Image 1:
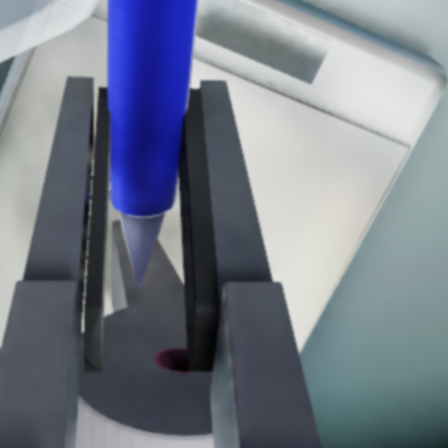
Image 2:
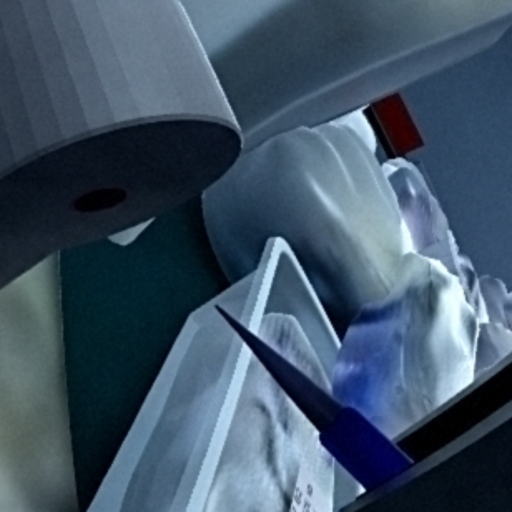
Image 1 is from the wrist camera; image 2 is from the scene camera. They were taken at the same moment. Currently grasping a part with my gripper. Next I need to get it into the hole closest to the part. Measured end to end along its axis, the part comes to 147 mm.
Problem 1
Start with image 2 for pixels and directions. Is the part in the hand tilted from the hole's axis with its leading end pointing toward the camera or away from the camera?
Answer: Away
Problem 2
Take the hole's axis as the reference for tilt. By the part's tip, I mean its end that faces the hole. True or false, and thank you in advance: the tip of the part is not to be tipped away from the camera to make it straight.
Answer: True
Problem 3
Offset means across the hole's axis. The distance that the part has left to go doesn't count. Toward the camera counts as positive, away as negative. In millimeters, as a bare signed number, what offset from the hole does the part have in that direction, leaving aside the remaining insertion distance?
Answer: -4
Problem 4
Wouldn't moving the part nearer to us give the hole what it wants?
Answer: Yes
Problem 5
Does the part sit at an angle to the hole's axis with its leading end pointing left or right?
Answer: Left
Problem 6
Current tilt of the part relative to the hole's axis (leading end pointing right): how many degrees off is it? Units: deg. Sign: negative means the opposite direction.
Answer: -23
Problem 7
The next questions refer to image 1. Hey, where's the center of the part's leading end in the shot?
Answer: (138, 287)
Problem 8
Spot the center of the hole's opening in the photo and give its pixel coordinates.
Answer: (182, 360)
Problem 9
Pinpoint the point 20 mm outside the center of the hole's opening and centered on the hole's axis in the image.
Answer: (186, 273)
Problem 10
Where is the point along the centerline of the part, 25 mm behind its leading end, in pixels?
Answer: (142, 205)
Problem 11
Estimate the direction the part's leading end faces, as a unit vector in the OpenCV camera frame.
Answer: [-0.09, 0.68, 0.72]
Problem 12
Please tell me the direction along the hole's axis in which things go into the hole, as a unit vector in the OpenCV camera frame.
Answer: [-0.05, 0.94, 0.33]
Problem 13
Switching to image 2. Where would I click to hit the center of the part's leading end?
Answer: (215, 304)
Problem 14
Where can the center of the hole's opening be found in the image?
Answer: (100, 200)
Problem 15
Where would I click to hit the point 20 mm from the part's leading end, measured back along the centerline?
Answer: (308, 395)
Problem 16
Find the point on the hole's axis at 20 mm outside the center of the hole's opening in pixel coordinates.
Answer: (145, 322)
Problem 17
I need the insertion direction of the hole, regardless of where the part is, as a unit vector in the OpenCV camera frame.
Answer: [-0.35, -0.93, 0.12]
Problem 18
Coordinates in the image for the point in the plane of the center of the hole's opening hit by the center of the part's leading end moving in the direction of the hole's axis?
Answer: (168, 184)
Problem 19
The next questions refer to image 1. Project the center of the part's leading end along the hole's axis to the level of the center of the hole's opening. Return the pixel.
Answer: (136, 381)
